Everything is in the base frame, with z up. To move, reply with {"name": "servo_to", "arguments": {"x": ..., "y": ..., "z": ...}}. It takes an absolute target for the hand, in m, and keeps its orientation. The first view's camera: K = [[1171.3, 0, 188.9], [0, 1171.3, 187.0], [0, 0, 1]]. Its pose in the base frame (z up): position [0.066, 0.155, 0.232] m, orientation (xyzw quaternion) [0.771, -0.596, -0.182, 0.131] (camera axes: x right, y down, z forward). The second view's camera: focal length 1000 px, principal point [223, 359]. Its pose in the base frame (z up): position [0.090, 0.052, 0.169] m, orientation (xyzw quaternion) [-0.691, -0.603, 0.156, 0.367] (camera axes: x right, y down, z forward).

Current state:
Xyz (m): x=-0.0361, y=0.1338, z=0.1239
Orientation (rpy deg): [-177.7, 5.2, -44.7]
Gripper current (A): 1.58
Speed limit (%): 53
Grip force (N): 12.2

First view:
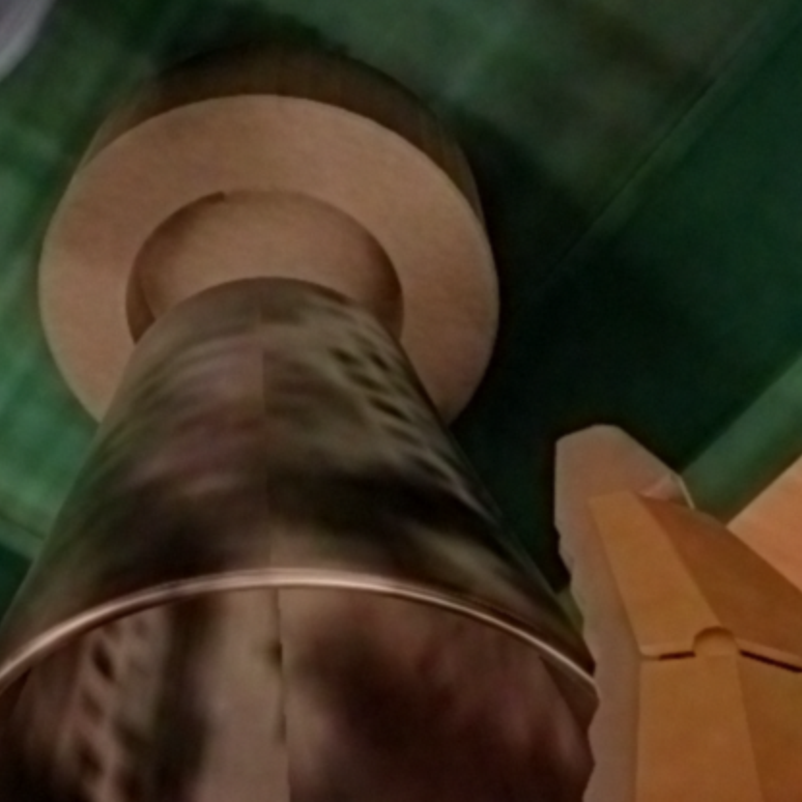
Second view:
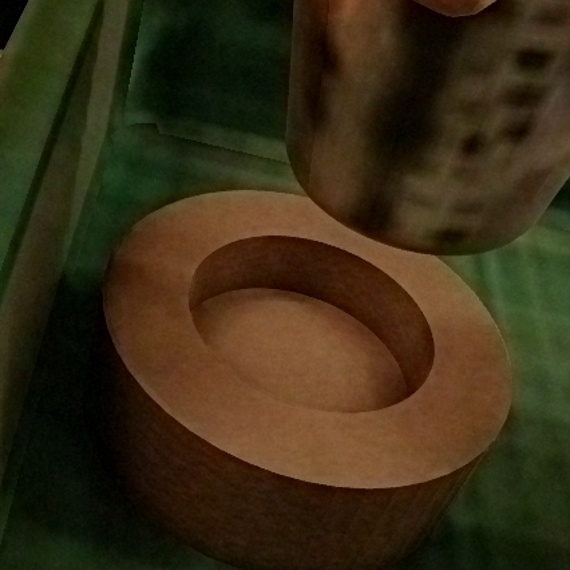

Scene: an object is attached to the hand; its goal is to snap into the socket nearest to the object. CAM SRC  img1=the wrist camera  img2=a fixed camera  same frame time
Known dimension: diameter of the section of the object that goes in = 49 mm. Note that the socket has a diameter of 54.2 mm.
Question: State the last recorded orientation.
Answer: [-177.7, 5.2, -44.7]
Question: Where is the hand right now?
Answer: x=-0.0361, y=0.1338, z=0.1239
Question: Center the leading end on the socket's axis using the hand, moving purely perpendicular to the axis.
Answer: {"name": "servo_to", "arguments": {"x": -0.0495, "y": 0.1342, "z": 0.1239}}
